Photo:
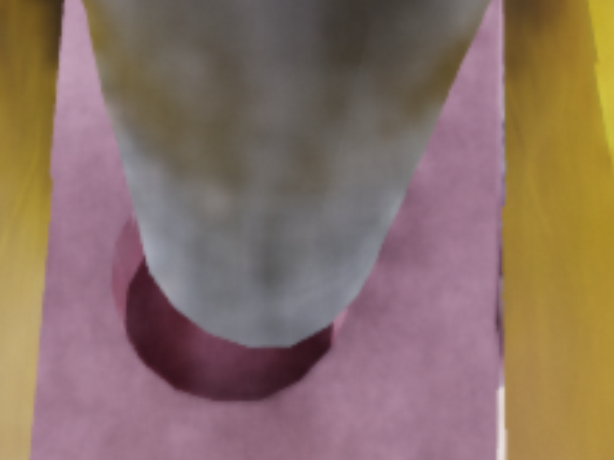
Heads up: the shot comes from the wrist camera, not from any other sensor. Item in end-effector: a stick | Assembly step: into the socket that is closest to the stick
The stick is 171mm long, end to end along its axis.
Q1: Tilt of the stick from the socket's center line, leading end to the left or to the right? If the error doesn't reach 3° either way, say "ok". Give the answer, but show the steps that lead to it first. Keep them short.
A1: Leading end at (260, 225)
50 mm back along its center line: (271, 98)
If it were straight, that would be at (276, 96)
The difference has a component of 4.6 px to the left
At about 14.72 px/mm, that's 4.6 / 14.72 = 0.3 mm
Its rear end leans asin(0.3 / 50) = 0° that way
=> ok

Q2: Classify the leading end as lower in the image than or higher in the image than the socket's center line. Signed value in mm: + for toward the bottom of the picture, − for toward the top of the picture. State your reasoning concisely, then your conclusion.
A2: Leading end at (260, 225), socket at (231, 278)
Gap along the axis ≈ 13.6 mm
Pushed straight in, it lands at (257, 250)
Its miss has a component of 28.2 px toward the top of the picture
Scale that way ≈ 10.24 px/mm
Offset = 28.2 / 10.24 = 2.8 mm
=> -2.8

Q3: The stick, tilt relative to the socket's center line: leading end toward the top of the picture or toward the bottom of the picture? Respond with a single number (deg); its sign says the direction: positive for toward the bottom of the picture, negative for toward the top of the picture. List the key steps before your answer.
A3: Leading end at (260, 225)
50 mm back along its center line: (271, 98)
If it were straight, that would be at (276, 96)
The difference has a component of 2.4 px toward the bottom of the picture
At about 14.42 px/mm, that's 2.4 / 14.42 = 0.2 mm
Its rear end leans asin(0.2 / 50) = 0° that way
=> 0

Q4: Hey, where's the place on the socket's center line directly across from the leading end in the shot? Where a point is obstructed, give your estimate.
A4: (232, 255)
